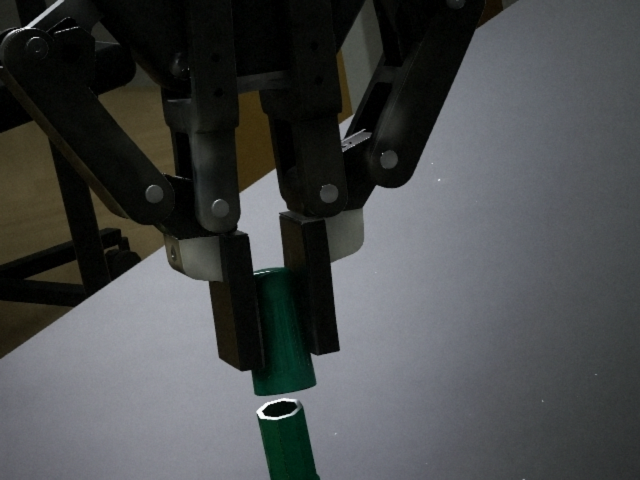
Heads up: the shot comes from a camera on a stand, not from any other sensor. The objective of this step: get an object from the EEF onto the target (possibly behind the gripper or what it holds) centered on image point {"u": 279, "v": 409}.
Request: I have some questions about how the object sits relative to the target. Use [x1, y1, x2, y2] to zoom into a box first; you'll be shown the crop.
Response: [190, 220, 410, 440]
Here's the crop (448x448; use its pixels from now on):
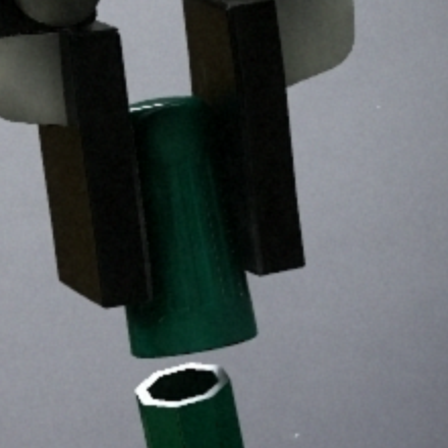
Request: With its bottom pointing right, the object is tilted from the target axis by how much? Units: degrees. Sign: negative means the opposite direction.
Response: -2
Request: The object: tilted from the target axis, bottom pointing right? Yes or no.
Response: No
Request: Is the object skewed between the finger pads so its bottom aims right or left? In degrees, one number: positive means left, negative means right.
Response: -1
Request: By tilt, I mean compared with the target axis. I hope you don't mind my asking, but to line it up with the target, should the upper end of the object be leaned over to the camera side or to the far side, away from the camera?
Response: Camera side
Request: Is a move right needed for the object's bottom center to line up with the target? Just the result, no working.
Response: No
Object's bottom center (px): [194, 345]
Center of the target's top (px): [182, 384]
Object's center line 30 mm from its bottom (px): [157, 124]
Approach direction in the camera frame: [0.18, 0.93, 0.34]
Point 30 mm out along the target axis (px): [140, 180]
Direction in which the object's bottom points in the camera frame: [0.16, 0.99, 0.04]
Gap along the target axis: 5.1 mm
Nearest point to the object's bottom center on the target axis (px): [175, 350]
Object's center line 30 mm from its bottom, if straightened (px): [152, 140]
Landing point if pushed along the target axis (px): [201, 380]
